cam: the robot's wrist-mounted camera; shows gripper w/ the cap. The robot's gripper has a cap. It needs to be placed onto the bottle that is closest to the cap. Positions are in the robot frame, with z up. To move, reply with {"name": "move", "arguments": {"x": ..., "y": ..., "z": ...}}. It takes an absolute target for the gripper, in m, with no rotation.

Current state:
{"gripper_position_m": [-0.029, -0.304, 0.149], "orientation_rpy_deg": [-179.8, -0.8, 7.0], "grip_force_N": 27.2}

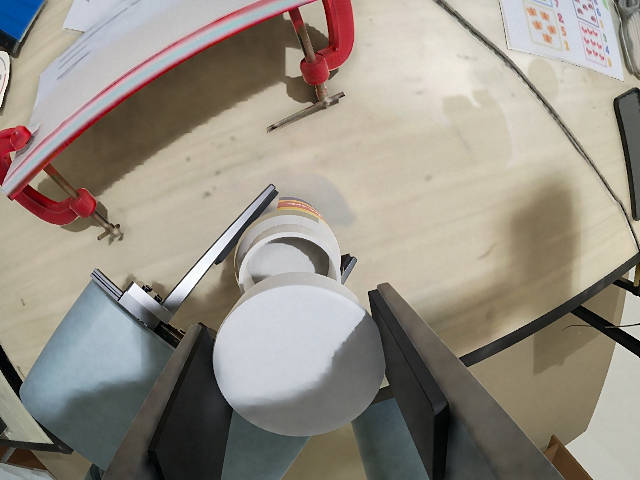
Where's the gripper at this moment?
[-0.029, -0.304, 0.149]
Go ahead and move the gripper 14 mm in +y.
{"name": "move", "arguments": {"x": -0.029, "y": -0.290, "z": 0.149}}
